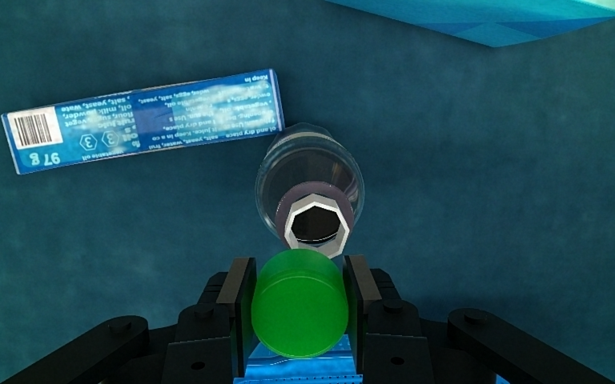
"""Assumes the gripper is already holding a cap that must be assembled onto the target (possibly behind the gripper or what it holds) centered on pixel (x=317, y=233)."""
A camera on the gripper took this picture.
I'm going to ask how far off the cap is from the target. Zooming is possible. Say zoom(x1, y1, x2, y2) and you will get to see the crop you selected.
zoom(190, 110, 430, 350)
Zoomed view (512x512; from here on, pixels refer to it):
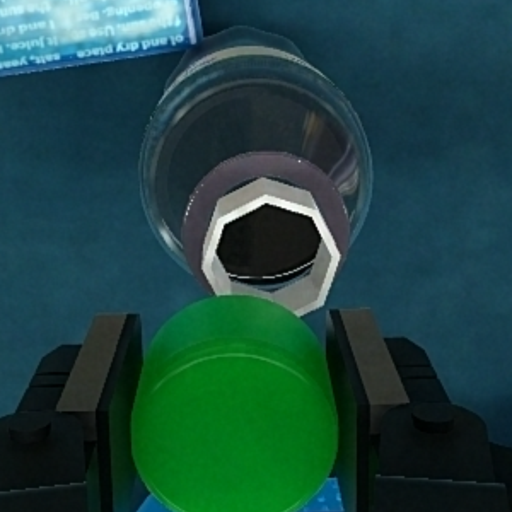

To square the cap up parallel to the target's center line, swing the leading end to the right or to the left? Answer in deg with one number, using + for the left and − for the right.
1

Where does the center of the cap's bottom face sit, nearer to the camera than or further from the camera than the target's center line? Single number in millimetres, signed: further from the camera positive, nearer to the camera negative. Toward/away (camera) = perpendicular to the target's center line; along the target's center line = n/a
13.0

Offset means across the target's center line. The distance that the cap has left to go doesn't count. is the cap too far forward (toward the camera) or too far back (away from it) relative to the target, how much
too far back, 13.0 mm

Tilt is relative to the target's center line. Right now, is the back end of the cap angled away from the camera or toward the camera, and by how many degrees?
Away from the camera, 2 degrees

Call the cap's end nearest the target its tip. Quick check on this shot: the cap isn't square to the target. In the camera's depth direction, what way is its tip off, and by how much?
Toward the camera, 2°

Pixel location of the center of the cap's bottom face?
(235, 382)

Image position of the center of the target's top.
(271, 262)

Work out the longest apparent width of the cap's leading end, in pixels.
188 px

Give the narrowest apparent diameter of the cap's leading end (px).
172 px

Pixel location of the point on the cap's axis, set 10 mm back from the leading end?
(234, 412)

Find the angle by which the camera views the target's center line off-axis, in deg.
17°

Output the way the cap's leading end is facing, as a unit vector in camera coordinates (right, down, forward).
[-0.01, -0.24, 0.97]

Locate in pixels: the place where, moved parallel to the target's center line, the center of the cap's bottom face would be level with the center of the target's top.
(233, 334)

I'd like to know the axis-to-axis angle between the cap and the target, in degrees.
3°
